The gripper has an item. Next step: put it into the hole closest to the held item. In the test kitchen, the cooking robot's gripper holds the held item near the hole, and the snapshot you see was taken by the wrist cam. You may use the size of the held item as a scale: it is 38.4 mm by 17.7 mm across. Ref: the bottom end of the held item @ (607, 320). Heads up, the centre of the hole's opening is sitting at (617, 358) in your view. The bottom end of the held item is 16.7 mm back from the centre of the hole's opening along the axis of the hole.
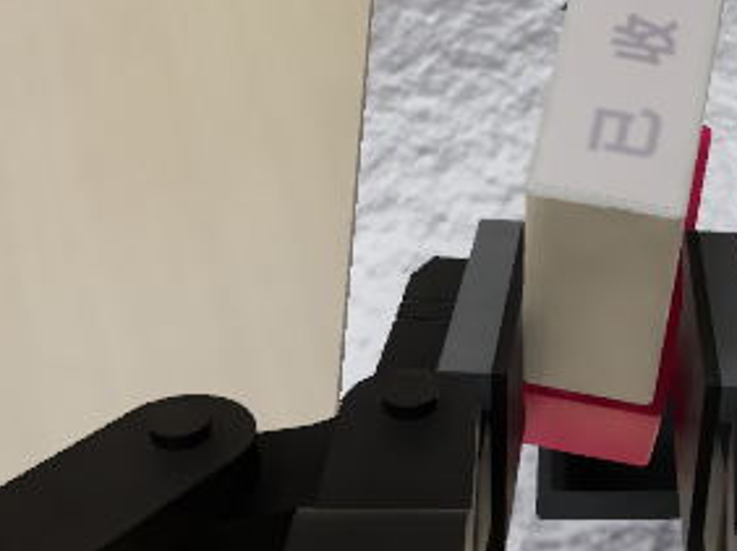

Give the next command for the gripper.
Tilt the item's upper end 9 degrees left, pivoting on its lower end. Turn it 10 degrees counterclockwise, as seen from its upper end. Then push it straight in.

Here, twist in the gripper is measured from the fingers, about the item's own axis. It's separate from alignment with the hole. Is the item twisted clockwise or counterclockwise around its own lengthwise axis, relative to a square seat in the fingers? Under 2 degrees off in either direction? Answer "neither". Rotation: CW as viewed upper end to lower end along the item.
clockwise
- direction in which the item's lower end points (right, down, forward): [-0.04, 0.35, 0.94]
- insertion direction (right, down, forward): [0.11, 0.31, 0.94]
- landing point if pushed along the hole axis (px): (619, 357)
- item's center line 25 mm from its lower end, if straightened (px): (584, 248)
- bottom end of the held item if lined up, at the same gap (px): (605, 320)
